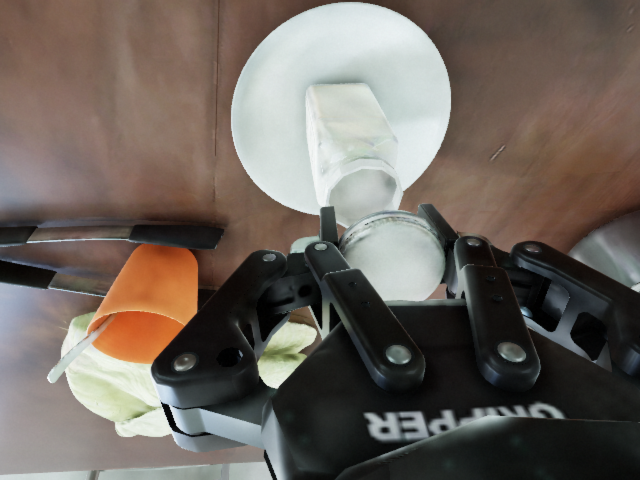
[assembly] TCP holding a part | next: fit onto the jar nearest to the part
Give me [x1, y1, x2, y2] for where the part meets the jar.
[280, 130, 500, 350]
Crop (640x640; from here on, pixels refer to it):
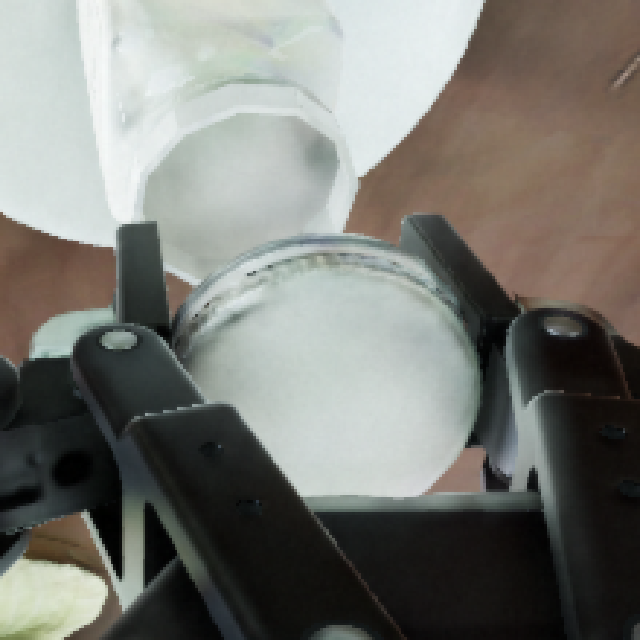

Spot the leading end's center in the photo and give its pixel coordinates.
(311, 372)

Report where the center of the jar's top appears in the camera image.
(244, 203)

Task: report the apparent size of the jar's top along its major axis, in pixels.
231

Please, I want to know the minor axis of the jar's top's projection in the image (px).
176

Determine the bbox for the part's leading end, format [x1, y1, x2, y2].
[156, 229, 468, 495]

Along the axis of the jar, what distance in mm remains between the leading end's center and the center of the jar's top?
37.4 mm

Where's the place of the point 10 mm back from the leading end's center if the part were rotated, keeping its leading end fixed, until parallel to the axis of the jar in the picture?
(329, 425)

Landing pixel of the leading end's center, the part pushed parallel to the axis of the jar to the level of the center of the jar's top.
(258, 213)

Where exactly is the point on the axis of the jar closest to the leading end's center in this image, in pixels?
(295, 362)

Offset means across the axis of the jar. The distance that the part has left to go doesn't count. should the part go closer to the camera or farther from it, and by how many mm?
closer to the camera, 3.0 mm

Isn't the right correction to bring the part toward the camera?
Yes

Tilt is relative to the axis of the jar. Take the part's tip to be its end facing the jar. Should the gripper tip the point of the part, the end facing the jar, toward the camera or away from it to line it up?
Toward the camera

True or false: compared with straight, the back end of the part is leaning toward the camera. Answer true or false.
true
